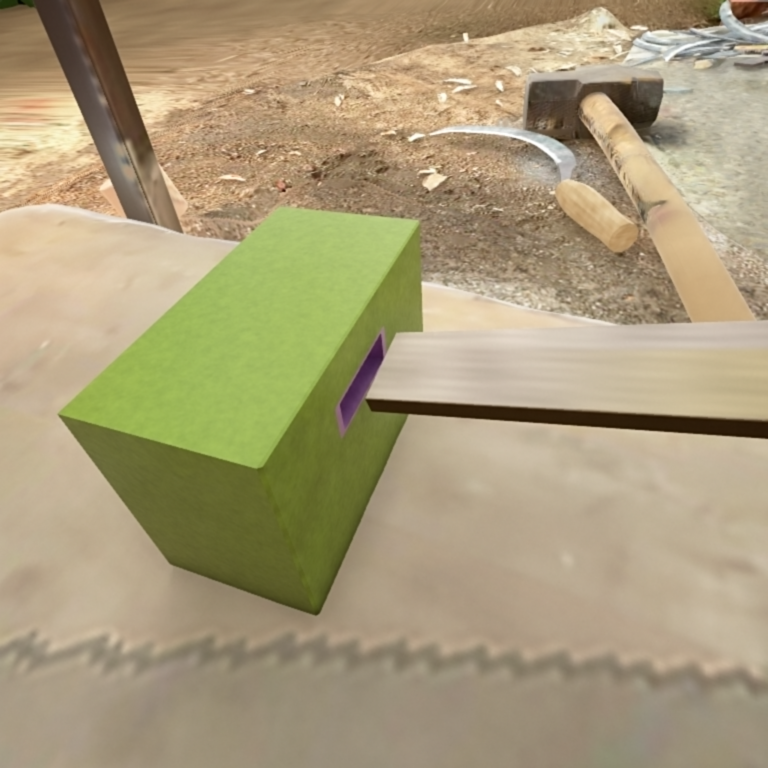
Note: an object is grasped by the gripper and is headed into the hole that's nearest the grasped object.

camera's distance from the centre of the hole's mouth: 12.4 cm

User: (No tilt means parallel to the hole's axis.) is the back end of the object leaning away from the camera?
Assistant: no

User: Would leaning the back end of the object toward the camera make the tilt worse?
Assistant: Yes

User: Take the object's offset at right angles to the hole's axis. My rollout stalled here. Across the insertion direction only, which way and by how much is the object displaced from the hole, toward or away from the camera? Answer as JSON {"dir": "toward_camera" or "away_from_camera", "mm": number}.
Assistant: {"dir": "toward_camera", "mm": 3}
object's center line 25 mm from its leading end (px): [491, 372]
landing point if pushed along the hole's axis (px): [362, 366]
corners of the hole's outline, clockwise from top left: [381, 332], [383, 358], [344, 430], [339, 404]
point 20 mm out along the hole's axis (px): [445, 395]
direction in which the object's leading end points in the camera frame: [-0.88, -0.03, 0.47]

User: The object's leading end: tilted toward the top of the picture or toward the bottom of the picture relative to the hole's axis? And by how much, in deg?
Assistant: 9° down

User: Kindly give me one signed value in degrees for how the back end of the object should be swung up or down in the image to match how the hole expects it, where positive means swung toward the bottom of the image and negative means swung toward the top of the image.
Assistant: +9°

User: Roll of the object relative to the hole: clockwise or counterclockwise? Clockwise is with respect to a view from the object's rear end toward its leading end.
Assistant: counterclockwise

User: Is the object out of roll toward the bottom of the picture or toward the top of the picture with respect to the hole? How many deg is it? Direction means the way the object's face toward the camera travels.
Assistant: 5° down
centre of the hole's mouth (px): [363, 379]
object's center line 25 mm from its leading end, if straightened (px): [493, 391]
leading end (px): [384, 370]
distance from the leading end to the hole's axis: 4 mm
